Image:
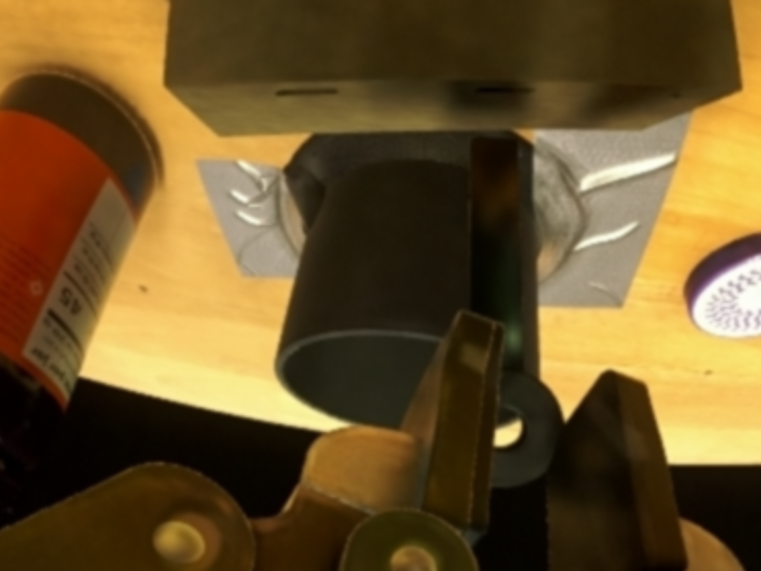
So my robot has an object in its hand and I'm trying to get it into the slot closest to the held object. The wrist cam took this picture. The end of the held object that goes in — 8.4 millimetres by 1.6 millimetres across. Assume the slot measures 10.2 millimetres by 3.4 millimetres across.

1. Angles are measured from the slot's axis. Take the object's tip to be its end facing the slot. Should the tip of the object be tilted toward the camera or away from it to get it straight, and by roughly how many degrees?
Toward the camera, 4.7°

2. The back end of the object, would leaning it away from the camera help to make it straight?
Yes

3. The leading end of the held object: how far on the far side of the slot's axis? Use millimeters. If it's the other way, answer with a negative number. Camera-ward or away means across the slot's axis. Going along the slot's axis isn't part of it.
0

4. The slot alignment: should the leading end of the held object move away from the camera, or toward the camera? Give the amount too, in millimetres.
0 mm

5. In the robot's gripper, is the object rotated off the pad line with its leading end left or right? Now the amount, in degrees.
left, 23.9 degrees

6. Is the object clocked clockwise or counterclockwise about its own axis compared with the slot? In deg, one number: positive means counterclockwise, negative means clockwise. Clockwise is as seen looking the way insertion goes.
1.4

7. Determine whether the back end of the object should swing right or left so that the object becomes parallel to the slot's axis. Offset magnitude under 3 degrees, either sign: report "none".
none

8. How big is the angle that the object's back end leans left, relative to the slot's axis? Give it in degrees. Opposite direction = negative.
1.3
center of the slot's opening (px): (505, 90)
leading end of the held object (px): (494, 137)
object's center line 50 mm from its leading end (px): (504, 442)
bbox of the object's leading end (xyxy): [469, 135, 517, 138]
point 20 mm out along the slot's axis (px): (512, 210)
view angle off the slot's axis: 75.9 degrees
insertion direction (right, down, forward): [-0.05, -1.00, 0.05]
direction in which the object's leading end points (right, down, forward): [-0.03, -0.99, 0.13]
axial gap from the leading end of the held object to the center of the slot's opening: 8 mm
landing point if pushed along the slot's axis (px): (492, 91)
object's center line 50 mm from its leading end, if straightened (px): (511, 435)
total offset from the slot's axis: 2 mm
